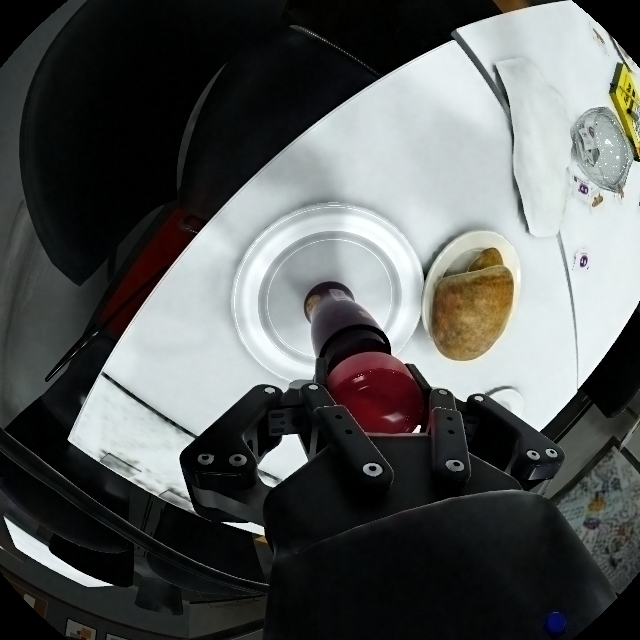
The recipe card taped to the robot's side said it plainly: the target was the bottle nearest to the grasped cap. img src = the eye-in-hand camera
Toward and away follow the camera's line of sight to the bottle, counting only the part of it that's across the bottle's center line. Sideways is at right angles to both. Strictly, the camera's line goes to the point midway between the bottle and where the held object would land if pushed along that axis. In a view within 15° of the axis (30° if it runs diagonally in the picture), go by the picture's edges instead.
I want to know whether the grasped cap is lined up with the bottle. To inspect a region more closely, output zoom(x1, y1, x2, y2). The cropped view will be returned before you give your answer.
zoom(300, 290, 450, 440)
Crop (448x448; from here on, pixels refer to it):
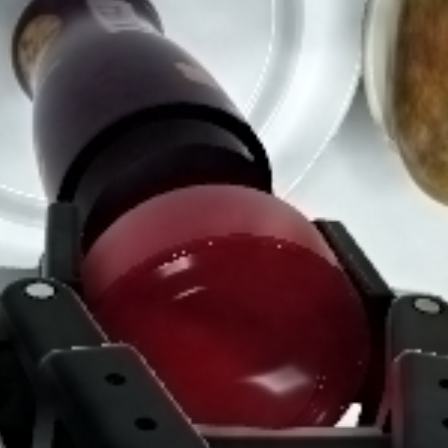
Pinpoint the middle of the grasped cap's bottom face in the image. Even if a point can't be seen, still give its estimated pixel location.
(206, 308)
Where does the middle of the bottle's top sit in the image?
(181, 233)
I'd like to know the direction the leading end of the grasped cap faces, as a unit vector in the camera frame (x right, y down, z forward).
[0.02, -0.27, 0.96]
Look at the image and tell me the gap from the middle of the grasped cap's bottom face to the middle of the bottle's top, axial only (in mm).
23.7
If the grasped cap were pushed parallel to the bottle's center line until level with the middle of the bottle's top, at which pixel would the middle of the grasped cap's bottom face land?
(171, 236)
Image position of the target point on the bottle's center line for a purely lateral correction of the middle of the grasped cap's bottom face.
(217, 305)
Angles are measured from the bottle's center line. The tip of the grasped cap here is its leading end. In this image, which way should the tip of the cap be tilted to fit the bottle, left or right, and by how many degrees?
Left, 5 degrees
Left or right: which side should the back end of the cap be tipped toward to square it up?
Right
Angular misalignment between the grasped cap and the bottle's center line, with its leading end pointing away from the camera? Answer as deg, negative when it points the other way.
12
